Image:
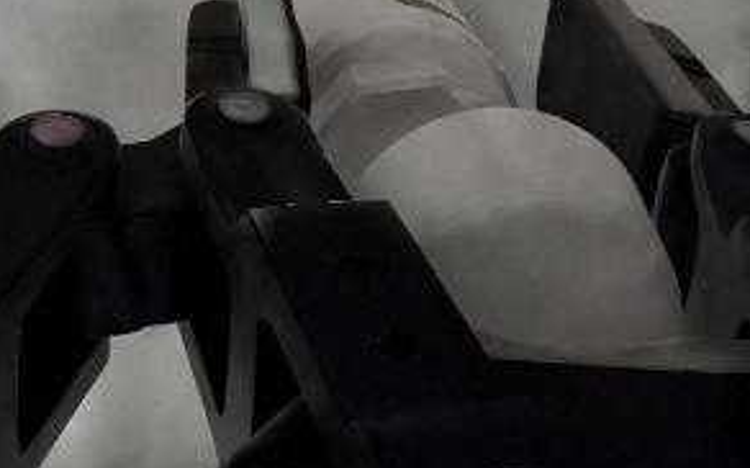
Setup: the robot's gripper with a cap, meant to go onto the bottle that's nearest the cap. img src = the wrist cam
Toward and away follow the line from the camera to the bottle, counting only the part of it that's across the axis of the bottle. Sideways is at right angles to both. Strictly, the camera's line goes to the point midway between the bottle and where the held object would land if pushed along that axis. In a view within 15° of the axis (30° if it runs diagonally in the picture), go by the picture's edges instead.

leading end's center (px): x=487, y=265
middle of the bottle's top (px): x=410, y=181
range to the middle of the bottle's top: 16.3 cm
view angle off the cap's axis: 31°
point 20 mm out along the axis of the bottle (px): x=443, y=240
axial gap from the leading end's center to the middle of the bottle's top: 30.1 mm
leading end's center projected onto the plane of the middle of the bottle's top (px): x=429, y=171
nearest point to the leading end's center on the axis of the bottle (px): x=464, y=277
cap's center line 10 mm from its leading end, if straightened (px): x=513, y=306
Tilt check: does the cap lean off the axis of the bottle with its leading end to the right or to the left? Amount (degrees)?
right, 4°
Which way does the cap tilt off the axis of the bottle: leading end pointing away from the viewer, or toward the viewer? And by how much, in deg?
toward, 6°
